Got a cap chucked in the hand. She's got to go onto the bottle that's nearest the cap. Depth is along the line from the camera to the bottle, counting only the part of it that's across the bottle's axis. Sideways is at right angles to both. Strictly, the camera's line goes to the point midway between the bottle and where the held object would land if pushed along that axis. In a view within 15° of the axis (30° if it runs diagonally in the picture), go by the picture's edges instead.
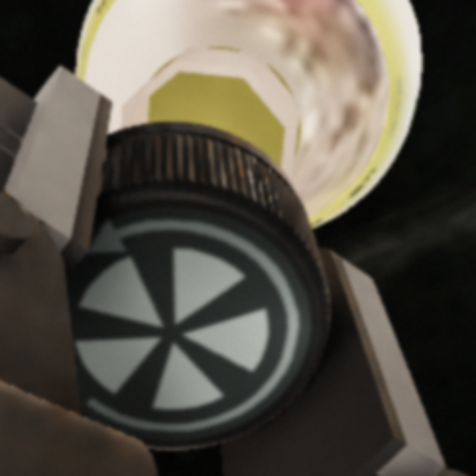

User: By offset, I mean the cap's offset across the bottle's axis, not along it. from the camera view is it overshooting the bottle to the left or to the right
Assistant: to the right
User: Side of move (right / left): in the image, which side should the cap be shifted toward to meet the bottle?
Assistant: Left
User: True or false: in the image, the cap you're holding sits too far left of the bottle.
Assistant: False
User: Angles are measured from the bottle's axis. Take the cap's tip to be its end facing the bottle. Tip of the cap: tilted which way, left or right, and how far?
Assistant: 12° to the left
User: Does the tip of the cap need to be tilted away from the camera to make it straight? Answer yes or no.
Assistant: yes
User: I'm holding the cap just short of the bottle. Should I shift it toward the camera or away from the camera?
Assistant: I should shift it toward the camera.
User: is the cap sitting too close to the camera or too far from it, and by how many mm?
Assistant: too far from the camera, 4.1 mm
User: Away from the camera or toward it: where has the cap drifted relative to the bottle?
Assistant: Away from it
